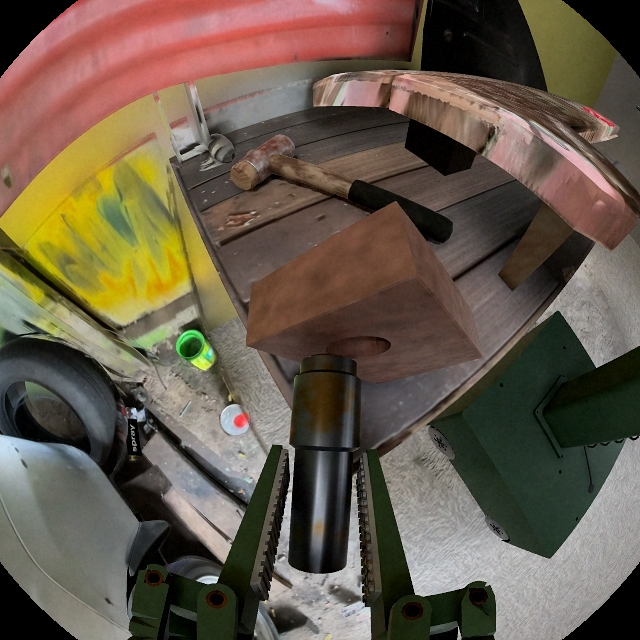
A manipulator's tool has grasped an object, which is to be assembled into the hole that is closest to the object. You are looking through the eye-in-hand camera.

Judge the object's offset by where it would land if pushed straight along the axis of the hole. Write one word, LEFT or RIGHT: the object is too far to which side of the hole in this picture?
LEFT
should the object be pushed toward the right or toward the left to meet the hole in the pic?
toward the right
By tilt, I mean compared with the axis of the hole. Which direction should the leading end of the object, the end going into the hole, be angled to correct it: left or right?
left
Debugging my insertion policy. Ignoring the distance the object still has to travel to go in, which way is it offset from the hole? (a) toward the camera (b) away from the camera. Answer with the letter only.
a
